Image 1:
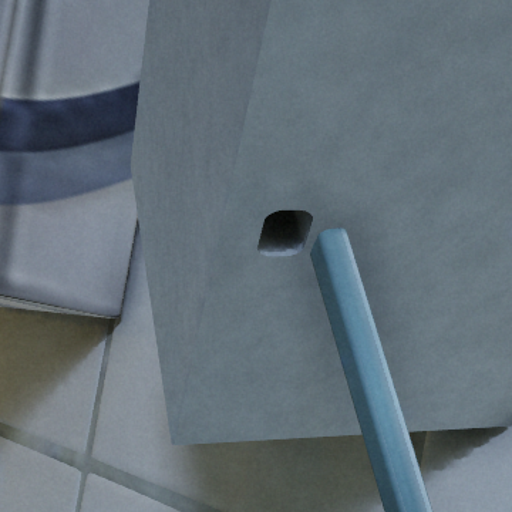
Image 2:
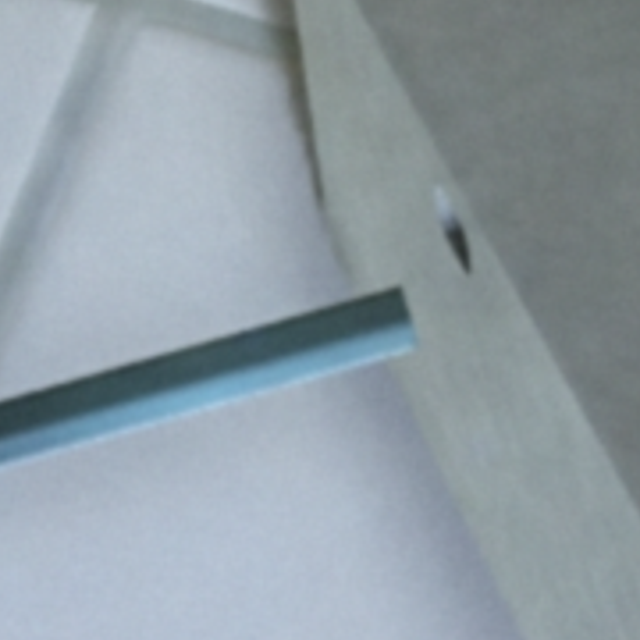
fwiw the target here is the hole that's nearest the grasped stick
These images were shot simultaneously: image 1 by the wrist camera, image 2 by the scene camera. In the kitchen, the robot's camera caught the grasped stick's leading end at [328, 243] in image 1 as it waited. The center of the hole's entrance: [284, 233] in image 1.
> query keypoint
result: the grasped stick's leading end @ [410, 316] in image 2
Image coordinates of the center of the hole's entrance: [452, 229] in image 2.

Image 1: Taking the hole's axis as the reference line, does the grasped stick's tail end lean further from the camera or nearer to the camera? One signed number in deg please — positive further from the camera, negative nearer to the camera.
9
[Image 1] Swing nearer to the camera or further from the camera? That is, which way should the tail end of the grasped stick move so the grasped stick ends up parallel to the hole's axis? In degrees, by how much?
9° nearer
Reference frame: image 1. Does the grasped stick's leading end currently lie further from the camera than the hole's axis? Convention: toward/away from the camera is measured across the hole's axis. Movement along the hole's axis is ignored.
no
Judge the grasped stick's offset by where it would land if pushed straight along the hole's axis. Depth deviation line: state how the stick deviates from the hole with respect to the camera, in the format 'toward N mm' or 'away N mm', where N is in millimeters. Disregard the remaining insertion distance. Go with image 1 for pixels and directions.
toward 3.3 mm
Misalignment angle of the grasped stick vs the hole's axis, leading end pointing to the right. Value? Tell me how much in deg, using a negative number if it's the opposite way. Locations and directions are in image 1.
-2
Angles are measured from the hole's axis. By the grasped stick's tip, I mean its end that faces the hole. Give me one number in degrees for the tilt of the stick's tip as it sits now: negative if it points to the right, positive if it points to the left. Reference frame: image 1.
+2°
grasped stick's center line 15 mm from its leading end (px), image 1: [376, 403]
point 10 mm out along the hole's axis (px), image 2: [309, 275]
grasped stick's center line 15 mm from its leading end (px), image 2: [188, 380]
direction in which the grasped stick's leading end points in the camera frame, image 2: [0.96, -0.28, 0.03]
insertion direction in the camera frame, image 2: [0.93, -0.32, 0.18]
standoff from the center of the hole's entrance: 4.8 mm
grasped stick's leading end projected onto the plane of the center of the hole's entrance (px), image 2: [478, 294]
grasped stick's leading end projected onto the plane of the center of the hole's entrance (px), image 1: [317, 200]
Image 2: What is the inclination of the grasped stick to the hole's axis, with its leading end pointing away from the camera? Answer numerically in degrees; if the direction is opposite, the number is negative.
-9
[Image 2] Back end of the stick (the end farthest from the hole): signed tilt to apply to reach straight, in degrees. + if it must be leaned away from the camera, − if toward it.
-9°
